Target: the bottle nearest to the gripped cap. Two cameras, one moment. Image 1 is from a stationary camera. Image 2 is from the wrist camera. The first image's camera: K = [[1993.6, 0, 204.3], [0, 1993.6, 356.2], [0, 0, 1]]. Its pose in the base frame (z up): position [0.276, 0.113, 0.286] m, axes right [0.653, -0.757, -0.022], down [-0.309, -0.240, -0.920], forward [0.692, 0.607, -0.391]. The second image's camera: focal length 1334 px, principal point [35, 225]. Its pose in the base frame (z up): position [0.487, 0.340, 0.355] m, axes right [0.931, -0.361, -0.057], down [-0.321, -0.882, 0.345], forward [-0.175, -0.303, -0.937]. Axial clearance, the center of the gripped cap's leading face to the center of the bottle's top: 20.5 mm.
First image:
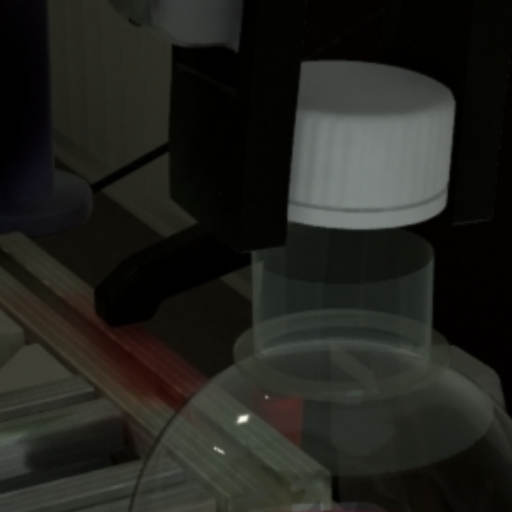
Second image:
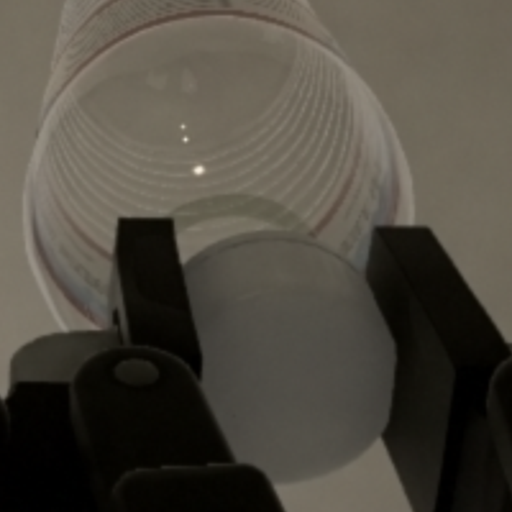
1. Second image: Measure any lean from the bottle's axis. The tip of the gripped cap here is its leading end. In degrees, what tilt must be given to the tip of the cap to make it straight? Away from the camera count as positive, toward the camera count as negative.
+3°
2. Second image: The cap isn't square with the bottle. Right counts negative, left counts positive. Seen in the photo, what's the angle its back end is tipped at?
-2°
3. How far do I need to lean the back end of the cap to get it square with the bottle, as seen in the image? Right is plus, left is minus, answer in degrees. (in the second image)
-2°
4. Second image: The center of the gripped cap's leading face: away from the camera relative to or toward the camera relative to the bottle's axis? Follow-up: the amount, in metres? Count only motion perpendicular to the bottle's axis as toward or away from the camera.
Toward, 0.0033 m
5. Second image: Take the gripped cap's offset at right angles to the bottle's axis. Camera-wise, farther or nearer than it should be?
Nearer
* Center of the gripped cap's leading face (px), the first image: [341, 192]
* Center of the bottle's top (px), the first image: [341, 346]
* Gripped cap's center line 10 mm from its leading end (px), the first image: [347, 121]
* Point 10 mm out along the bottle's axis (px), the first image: [341, 278]
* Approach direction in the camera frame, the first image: [0.02, 0.92, 0.39]
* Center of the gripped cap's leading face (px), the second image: [263, 331]
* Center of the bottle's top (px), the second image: [230, 295]
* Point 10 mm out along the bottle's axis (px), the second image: [236, 325]
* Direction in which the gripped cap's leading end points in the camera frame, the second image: [0.00, -0.39, 0.92]
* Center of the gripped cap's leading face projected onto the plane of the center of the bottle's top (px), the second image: [248, 270]
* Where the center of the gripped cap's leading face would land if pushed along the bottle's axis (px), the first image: [340, 334]
